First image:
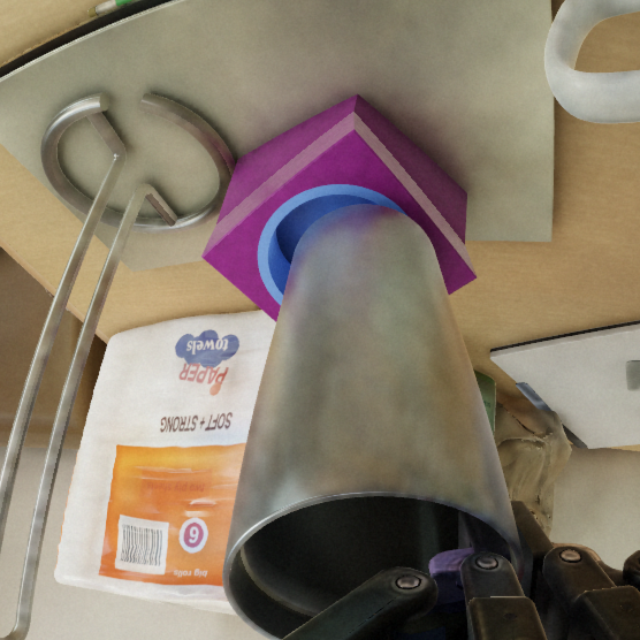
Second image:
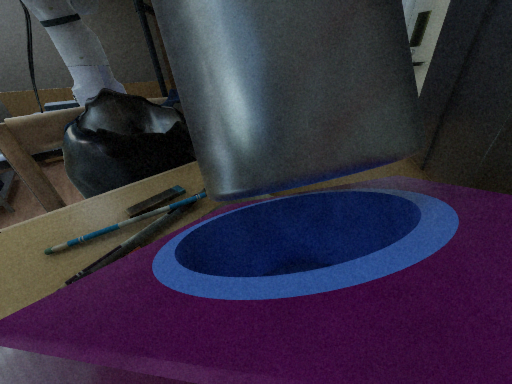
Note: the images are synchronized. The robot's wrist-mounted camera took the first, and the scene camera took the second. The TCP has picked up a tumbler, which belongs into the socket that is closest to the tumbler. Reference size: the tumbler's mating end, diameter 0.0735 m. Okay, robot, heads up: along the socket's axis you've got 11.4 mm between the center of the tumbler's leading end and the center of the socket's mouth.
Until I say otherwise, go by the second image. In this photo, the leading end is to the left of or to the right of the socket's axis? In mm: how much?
9.4 mm right

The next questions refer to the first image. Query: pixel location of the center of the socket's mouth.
(339, 259)

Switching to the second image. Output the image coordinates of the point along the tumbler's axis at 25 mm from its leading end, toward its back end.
(286, 114)

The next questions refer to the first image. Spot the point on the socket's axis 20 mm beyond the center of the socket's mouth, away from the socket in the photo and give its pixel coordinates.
(338, 277)

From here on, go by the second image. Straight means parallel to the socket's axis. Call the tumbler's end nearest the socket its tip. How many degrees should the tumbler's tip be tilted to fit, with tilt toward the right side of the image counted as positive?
-2°

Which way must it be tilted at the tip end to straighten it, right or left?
left

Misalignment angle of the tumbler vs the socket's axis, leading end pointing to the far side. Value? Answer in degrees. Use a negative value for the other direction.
-1

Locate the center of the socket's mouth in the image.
(283, 215)

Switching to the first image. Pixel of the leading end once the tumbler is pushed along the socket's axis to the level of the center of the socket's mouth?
(364, 259)

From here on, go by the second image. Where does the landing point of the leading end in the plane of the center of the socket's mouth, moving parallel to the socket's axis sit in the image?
(307, 205)

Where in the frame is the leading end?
(301, 177)

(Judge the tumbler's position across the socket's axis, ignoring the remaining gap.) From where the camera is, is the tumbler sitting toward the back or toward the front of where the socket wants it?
back

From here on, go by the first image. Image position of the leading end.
(364, 269)

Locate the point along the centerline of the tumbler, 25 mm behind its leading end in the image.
(365, 291)

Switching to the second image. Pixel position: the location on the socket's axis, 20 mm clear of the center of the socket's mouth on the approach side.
(272, 161)
